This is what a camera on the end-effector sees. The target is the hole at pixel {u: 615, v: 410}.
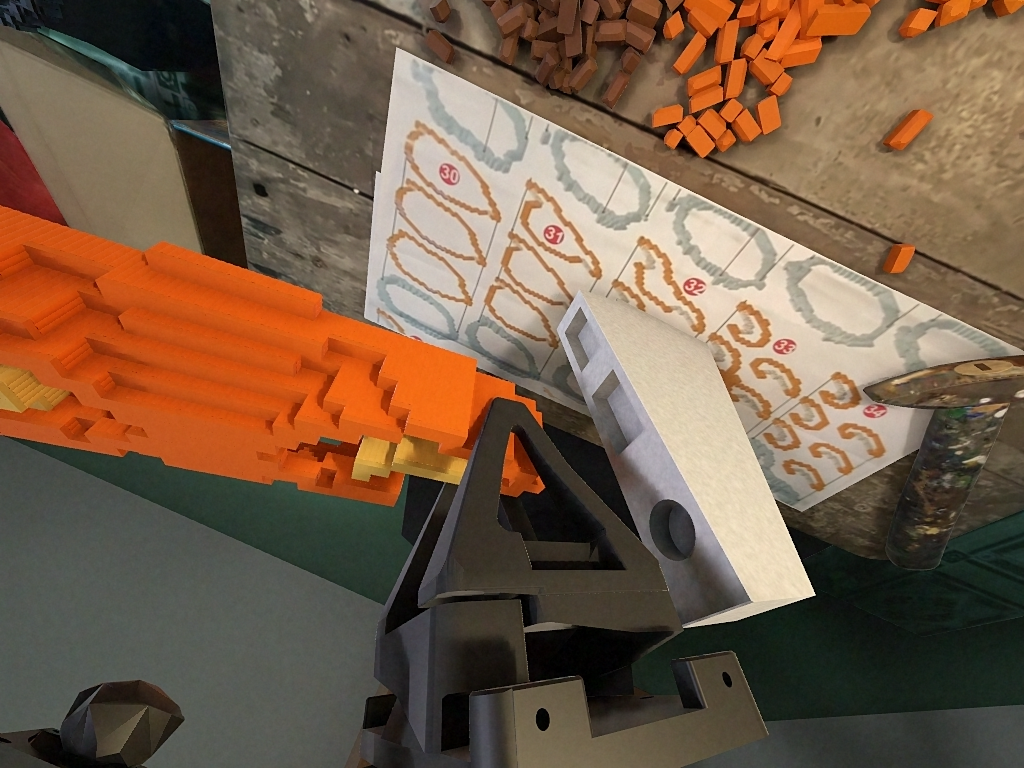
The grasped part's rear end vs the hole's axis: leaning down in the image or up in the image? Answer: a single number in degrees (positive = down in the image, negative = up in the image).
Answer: -8
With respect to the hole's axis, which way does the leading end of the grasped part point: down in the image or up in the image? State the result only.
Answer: down
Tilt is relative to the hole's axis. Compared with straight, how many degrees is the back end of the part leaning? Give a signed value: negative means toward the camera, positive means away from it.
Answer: +4°
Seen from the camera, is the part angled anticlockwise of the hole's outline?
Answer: No
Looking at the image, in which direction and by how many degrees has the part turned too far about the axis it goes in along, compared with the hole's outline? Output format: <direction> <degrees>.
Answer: clockwise 4
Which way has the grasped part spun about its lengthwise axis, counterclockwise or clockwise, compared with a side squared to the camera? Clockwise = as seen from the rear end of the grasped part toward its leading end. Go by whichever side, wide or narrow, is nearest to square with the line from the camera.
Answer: counterclockwise
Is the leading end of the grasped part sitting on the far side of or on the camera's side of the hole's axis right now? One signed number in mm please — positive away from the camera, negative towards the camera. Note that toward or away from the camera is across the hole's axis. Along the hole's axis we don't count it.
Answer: -0.6
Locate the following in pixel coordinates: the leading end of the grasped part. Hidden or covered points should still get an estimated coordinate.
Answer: (540, 450)
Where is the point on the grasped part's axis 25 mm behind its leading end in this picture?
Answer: (490, 437)
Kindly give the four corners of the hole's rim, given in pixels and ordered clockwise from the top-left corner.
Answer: (613, 368), (644, 429), (617, 456), (591, 396)
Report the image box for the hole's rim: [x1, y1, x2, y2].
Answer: [591, 368, 644, 456]
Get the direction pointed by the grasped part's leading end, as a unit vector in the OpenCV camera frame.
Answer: [0.92, 0.29, 0.28]
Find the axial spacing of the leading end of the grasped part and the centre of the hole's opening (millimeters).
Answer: 40.4
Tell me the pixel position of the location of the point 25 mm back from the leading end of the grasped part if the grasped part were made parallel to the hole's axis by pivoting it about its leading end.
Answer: (490, 445)
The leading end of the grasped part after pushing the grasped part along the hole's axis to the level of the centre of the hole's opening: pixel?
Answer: (611, 457)
